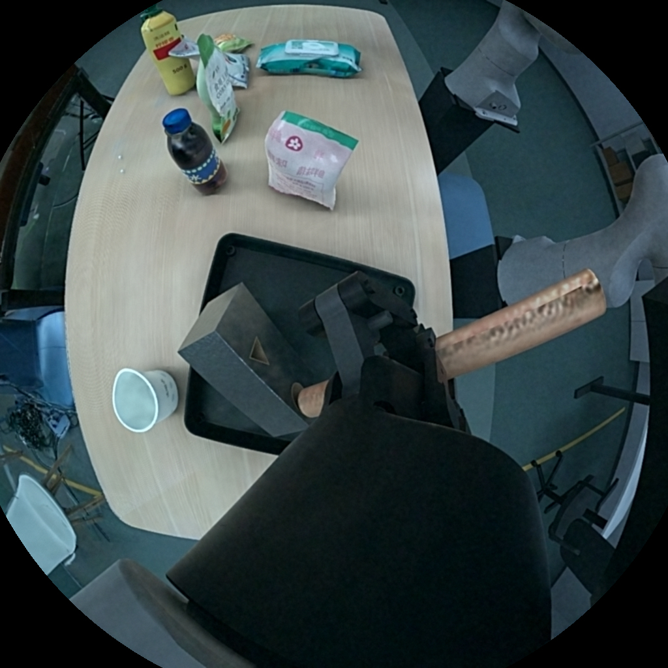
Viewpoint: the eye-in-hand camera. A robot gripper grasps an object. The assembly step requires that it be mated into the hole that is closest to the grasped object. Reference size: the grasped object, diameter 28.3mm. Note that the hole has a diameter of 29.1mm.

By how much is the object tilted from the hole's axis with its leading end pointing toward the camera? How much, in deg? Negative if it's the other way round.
-22
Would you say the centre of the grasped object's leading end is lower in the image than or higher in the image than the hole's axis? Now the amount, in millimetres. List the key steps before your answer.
Leading end at (309, 402), hole at (300, 398)
Gap along the axis ≈ 15.1 mm
Pushed straight in, it lands at (295, 406)
Its miss has a component of 7.1 px down in the image
Scale that way ≈ 1.01 px/mm
Offset = 7.1 / 1.01 = 7.0 mm
Answer: lower, 7.0 mm
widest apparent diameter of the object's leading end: 30 px
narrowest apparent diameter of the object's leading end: 22 px
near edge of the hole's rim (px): (293, 399)
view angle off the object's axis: 43 degrees
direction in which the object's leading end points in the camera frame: [-0.71, 0.37, 0.59]
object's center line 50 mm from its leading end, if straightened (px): (359, 387)
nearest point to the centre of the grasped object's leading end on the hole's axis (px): (313, 393)
